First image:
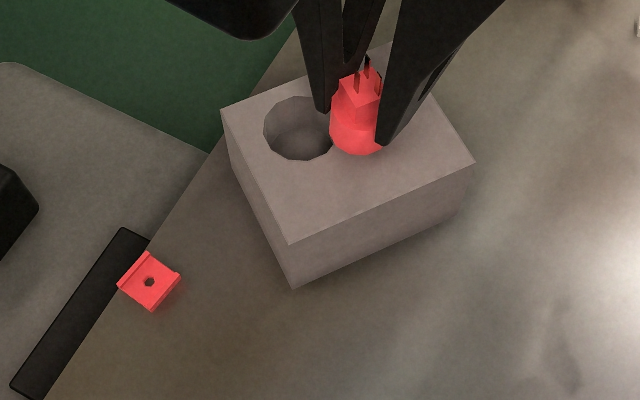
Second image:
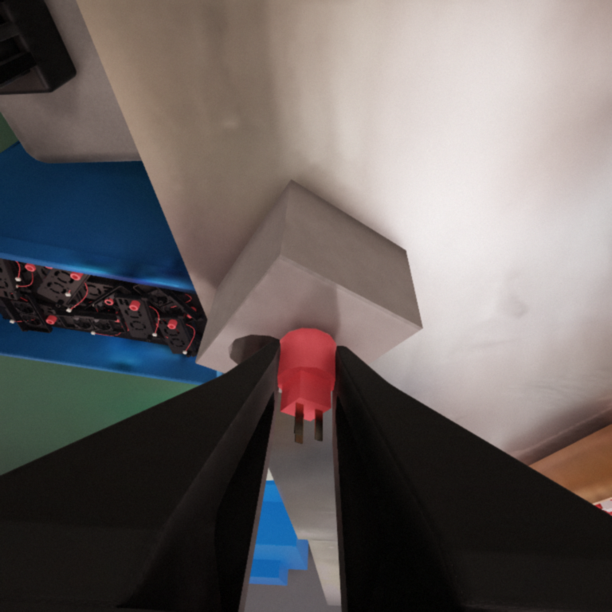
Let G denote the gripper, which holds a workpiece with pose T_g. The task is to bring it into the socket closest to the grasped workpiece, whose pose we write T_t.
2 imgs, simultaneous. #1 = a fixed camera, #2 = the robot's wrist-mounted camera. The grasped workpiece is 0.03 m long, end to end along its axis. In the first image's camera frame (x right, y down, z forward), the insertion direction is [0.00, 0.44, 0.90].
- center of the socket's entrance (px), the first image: (301, 127)
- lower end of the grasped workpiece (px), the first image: (359, 130)
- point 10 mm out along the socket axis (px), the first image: (300, 108)
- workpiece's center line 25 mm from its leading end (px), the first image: (365, 79)
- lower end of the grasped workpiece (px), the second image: (307, 344)
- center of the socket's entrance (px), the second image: (262, 355)
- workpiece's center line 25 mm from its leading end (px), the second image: (304, 422)
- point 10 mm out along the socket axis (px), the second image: (257, 382)
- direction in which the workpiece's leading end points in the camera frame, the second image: [0.03, -0.74, 0.67]
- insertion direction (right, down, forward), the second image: [0.05, -0.75, 0.66]
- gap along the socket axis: 0.04 cm
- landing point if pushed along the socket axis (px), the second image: (307, 343)
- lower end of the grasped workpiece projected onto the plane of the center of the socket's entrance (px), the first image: (359, 131)
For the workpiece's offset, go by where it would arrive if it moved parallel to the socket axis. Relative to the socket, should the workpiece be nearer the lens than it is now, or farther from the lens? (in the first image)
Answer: Farther
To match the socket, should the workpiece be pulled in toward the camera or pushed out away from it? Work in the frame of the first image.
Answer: Pushed out
